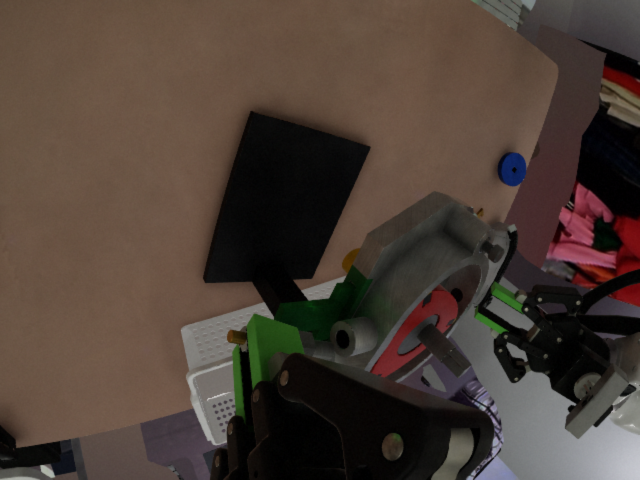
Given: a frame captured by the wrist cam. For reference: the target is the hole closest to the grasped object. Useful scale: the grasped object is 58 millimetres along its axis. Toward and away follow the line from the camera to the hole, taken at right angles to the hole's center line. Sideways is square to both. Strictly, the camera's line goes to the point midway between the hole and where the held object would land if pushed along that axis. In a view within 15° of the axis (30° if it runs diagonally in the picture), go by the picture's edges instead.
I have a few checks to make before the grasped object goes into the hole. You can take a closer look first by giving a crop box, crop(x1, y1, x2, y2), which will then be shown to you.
crop(260, 290, 360, 390)
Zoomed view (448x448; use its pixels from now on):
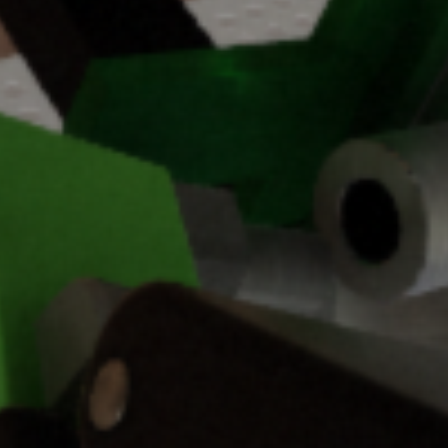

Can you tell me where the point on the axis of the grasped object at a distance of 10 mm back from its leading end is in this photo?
(243, 265)

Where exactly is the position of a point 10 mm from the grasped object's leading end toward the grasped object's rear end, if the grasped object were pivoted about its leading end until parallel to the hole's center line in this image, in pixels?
(242, 287)

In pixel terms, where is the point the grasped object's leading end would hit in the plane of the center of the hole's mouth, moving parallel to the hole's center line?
(336, 267)

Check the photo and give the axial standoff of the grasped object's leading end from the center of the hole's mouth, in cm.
0.43

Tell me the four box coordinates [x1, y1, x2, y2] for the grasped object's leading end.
[281, 232, 336, 314]

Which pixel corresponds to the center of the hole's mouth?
(368, 220)

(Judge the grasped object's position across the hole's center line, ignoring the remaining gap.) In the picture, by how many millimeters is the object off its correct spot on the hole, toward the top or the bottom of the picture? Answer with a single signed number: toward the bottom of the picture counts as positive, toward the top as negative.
+4.7 mm

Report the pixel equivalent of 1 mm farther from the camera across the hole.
5.6

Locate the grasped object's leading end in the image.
(308, 273)

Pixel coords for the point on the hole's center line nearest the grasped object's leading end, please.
(340, 226)

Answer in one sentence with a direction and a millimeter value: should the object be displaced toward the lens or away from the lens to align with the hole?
It should be displaced 7.7 mm toward the lens.

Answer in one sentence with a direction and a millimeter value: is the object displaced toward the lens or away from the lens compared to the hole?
It is displaced 7.7 mm away from the lens.

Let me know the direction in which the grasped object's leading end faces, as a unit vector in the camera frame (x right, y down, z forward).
[0.77, 0.30, 0.57]

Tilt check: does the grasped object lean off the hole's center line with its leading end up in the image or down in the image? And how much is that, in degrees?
14.5° down

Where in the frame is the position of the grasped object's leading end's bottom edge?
(309, 313)
